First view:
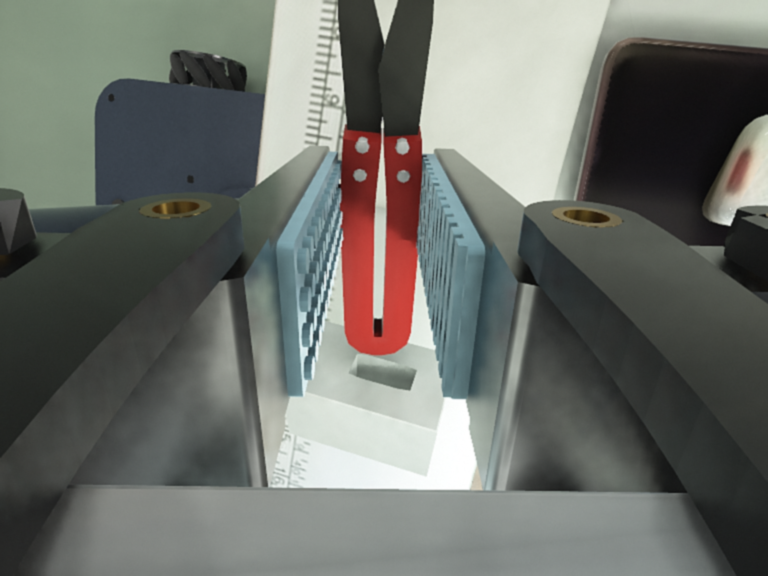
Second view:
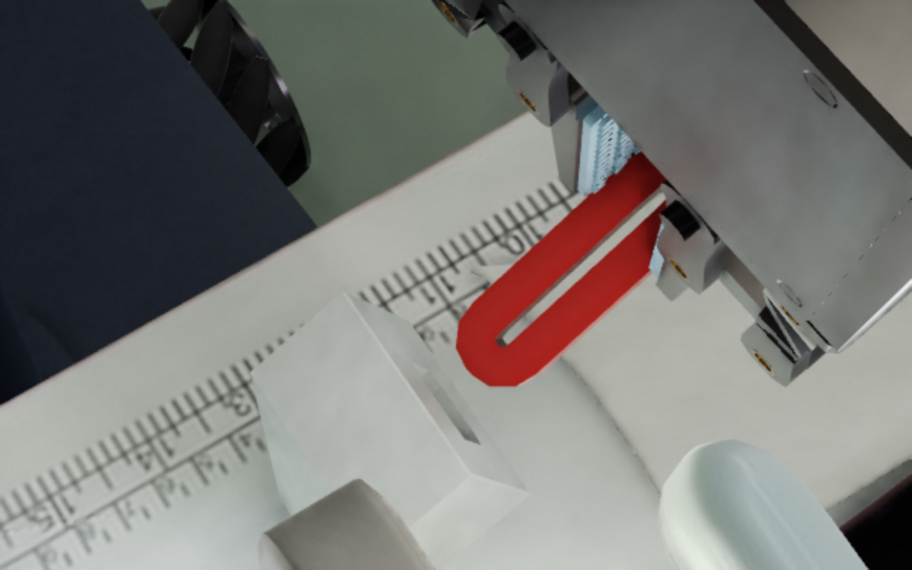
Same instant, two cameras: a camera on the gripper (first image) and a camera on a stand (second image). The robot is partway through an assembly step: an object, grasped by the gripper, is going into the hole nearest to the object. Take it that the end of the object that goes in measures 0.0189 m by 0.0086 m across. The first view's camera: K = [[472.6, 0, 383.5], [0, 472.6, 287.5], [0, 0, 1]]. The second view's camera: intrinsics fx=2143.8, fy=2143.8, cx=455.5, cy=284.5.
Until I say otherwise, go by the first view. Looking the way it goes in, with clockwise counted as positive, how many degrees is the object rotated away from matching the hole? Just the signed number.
-17.0
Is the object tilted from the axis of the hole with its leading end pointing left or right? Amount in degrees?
1.9° right
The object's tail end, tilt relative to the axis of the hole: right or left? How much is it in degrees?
1.9° left
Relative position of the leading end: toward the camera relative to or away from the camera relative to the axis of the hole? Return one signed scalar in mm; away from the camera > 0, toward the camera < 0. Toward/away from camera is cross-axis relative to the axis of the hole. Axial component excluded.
3.5
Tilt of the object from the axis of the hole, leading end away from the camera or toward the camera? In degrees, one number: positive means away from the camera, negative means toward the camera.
-0.1
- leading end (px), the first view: (377, 345)
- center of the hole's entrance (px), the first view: (382, 371)
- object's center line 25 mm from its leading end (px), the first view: (378, 283)
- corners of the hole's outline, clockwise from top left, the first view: (357, 352), (417, 368), (409, 392), (347, 374)
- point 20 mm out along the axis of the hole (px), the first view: (387, 326)
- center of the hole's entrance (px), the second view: (446, 404)
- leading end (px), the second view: (472, 370)
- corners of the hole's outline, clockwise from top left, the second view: (410, 362), (430, 370), (482, 445), (463, 439)
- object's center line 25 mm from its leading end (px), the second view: (564, 286)
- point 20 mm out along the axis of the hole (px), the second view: (522, 339)
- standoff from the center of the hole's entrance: 7.7 mm
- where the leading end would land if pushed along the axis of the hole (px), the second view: (444, 394)
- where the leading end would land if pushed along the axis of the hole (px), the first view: (376, 362)
